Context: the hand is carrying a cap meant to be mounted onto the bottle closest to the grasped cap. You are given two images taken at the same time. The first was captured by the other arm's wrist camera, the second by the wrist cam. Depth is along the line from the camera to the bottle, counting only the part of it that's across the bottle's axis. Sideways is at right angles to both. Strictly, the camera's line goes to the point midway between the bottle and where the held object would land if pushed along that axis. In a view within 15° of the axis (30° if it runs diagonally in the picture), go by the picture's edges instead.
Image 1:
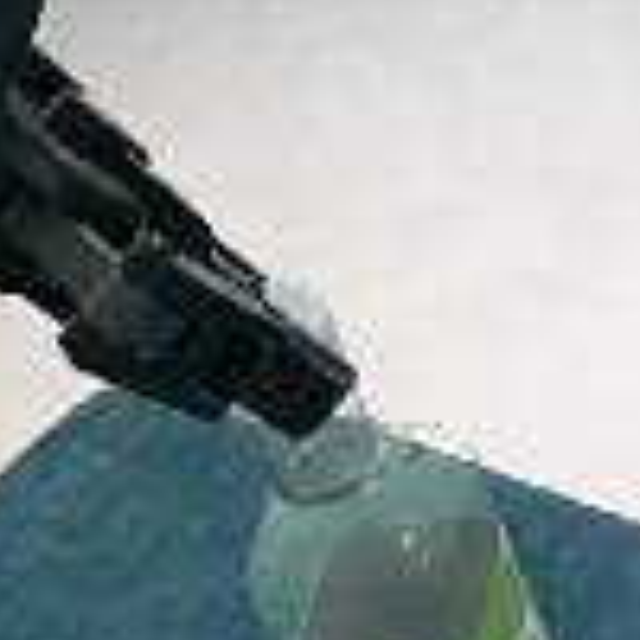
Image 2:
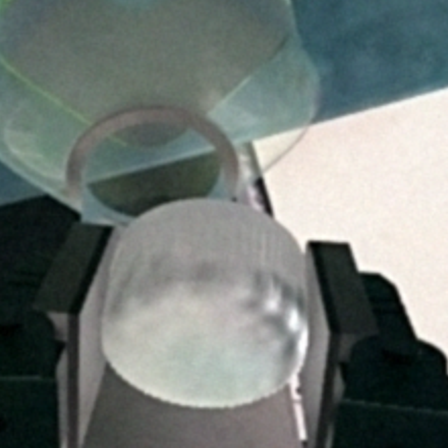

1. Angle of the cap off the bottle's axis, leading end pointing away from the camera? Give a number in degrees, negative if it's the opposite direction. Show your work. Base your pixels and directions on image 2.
If it were straight, the cap would be seen about 46° from end-on
It's seen about 46° from end-on
Its tail end leans 46 - 46 = 0°
=> 0

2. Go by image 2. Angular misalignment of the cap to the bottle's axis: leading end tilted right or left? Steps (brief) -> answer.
Leading end at (209, 269)
10 mm back along its center line: (205, 314)
If it were straight, that would be at (215, 314)
The difference has a component of 9.8 px left
At about 6.35 px/mm, that's 9.8 / 6.35 = 1.5 mm
Its tail end leans asin(1.5 / 10) = 9° that way, so its leading end points right
=> Right

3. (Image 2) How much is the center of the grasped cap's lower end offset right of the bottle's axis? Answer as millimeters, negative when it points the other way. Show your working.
Leading end at (209, 269), bottle at (152, 179)
Gap along the axis ≈ 23.5 mm
Pushed straight on, it lands at (197, 177)
Its miss has a component of 44.1 px right
Scale that way ≈ 5.46 px/mm
Offset = 44.1 / 5.46 = 8.1 mm
=> 8.1

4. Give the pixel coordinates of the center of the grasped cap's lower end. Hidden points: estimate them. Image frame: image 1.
(283, 374)

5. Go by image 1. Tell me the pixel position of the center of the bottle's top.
(330, 457)

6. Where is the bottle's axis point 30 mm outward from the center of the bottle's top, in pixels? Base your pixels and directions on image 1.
(286, 366)

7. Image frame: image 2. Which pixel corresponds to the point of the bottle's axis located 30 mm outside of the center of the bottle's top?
(162, 300)

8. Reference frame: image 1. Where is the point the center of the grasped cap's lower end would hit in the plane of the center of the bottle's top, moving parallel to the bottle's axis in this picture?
(316, 444)

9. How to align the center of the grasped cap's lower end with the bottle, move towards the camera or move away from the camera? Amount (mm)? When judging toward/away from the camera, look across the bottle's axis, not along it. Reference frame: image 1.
7.9 mm towards

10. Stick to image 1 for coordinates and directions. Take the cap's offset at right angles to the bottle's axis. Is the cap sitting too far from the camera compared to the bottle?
Yes
